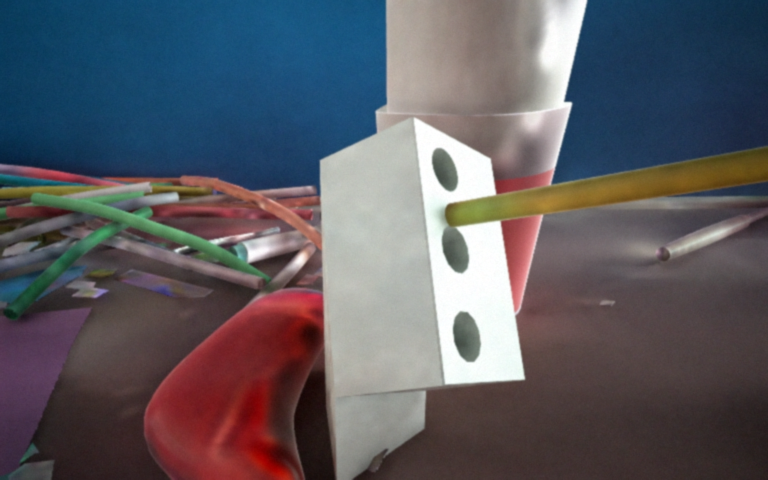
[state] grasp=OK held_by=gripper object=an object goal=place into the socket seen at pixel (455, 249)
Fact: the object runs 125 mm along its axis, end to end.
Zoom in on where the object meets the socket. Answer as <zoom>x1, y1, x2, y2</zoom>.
<zoom>380, 130, 550, 300</zoom>
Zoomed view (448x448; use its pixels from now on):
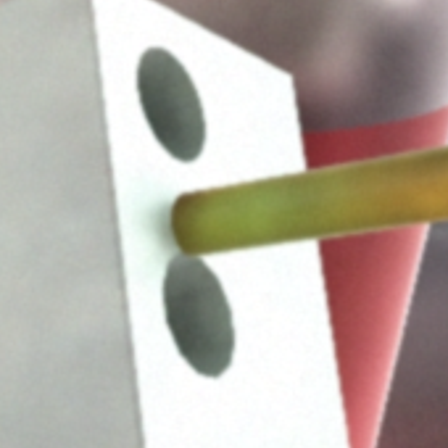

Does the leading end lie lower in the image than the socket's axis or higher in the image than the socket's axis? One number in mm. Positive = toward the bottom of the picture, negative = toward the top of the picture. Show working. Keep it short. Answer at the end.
Leading end at x=188, y=225, socket at x=199, y=315
Gap along the axis ≈ 0.6 mm
Pushed straight in, it lands at x=182, y=227
Its miss has a component of 89.2 px toward the top of the picture
Scale that way ≈ 11.07 px/mm
Offset = 89.2 / 11.07 = 8.1 mm
So: -8.1

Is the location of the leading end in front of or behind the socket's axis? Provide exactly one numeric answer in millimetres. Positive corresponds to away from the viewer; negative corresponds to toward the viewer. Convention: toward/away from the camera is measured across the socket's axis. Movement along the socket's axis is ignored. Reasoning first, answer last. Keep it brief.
Leading end at x=188, y=225, socket at x=199, y=315
Gap along the axis ≈ 0.6 mm
Pushed straight in, it lands at x=182, y=227
Its miss has a component of 9.0 px away from the viewer
Scale that way ≈ 5.51 px/mm
Offset = 9.0 / 5.51 = 1.6 mm
So: 1.6

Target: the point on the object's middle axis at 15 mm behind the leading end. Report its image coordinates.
x=341, y=199

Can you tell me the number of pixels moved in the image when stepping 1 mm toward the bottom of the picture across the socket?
11.1

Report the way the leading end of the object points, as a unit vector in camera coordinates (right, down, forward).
[-0.79, 0.12, 0.60]

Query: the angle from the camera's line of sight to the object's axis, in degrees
60

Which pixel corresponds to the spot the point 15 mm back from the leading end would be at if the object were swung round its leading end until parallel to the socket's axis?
x=336, y=177
